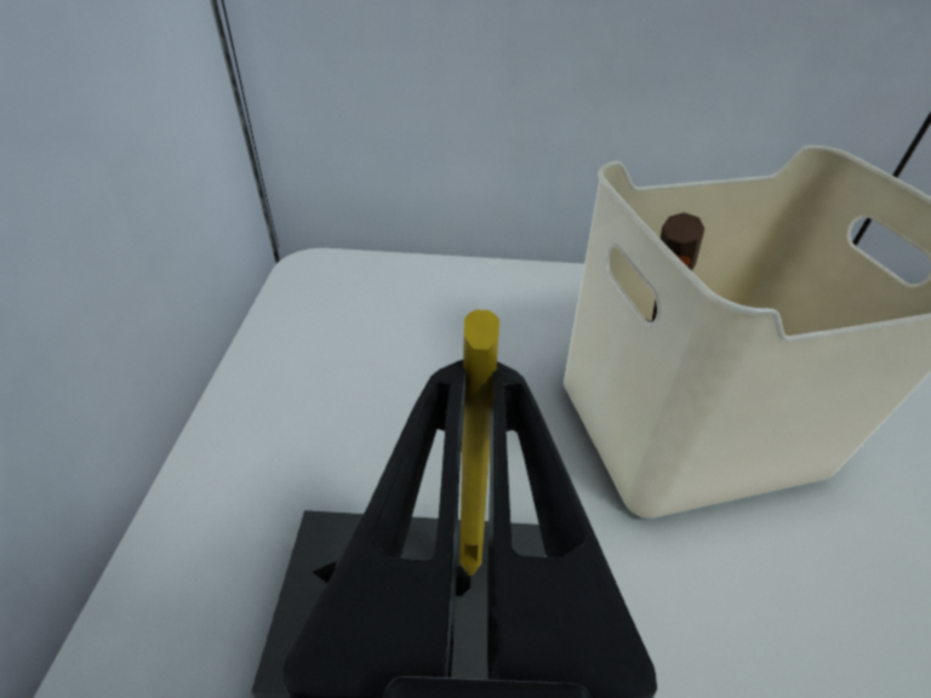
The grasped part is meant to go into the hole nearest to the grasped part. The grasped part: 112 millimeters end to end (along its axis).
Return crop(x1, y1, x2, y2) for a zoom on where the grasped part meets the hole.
crop(390, 490, 520, 620)
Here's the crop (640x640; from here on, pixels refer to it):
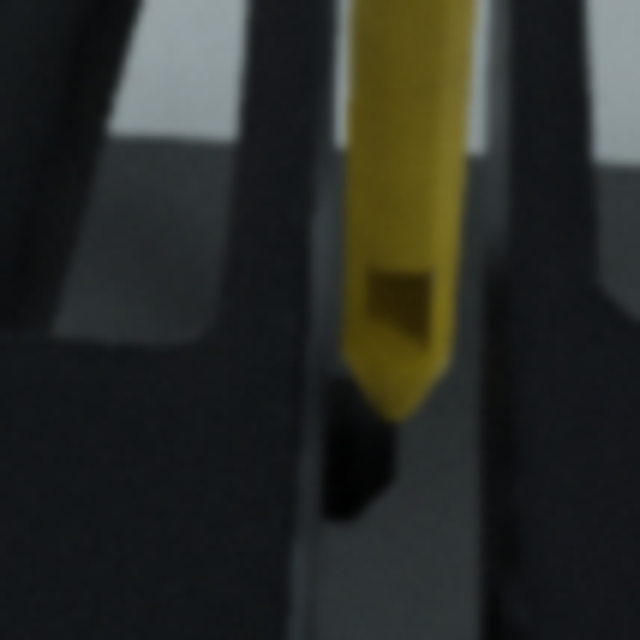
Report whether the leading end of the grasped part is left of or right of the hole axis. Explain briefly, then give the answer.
Bottom at [394, 403], hole at [323, 446]
Gap along the axis ≈ 7.9 mm
Pushed straight in, it lands at [390, 453]
Its miss has a component of 66.5 px right
Scale that way ≈ 14.16 px/mm
Offset = 66.5 / 14.16 = 4.7 mm
=> right
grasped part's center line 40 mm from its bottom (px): [408, 102]
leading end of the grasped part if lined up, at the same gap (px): [326, 396]
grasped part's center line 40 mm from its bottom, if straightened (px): [421, 97]
